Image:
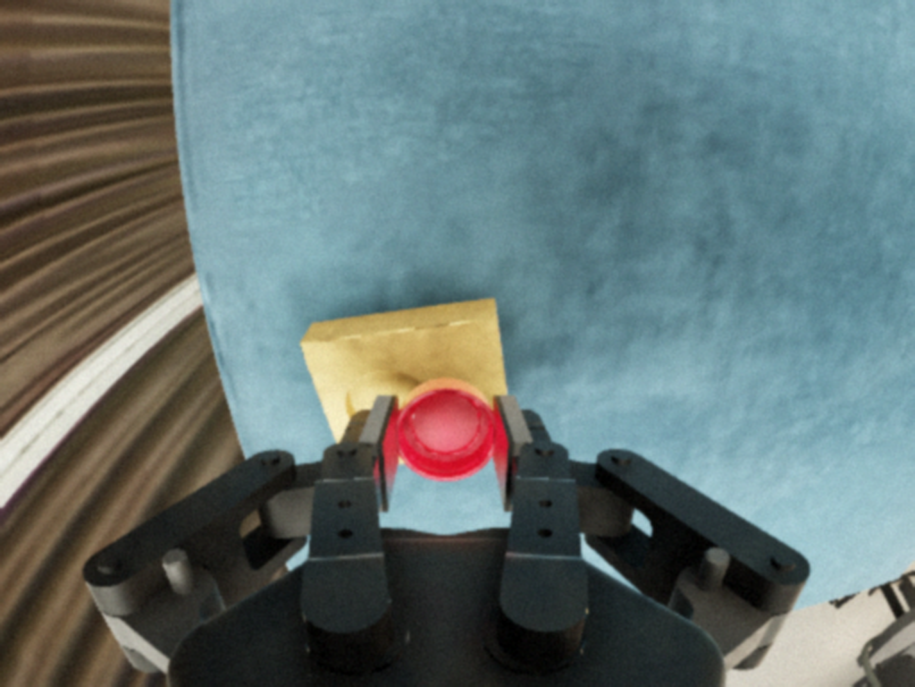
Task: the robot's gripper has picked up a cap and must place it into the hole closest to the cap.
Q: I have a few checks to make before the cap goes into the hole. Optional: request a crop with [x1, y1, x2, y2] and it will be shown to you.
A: [230, 200, 620, 590]
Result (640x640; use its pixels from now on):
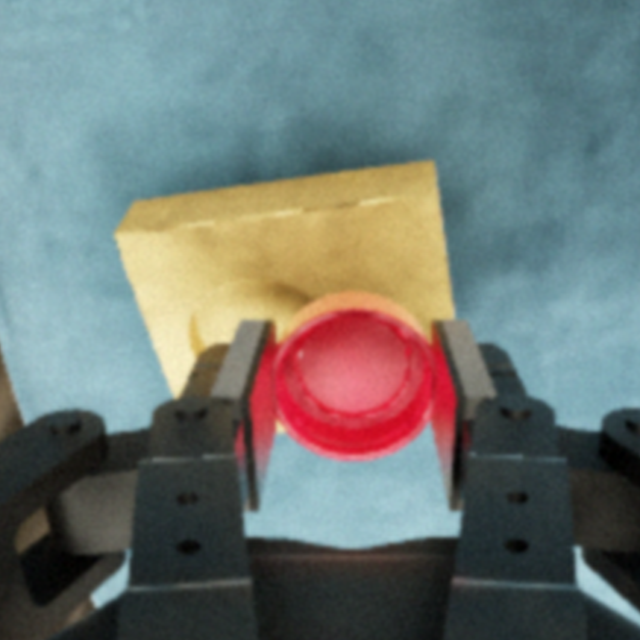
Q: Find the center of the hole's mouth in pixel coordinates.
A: (262, 343)
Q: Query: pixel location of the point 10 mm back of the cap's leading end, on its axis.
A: (354, 384)
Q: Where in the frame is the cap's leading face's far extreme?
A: (340, 429)
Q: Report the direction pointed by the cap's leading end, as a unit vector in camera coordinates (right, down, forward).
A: [-0.04, -0.27, 0.96]
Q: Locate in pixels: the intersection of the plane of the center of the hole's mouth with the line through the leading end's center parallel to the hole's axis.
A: (358, 309)
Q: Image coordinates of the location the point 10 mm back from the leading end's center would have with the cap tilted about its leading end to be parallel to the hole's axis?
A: (350, 394)
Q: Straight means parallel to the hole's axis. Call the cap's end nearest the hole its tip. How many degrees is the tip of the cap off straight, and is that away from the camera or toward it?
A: 14°, away from the camera
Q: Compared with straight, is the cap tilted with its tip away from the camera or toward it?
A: It's tilted with its tip away from the camera.
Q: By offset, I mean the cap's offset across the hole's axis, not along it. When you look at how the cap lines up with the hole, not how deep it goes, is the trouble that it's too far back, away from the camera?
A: No
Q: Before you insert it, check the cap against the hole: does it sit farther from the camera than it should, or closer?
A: Closer
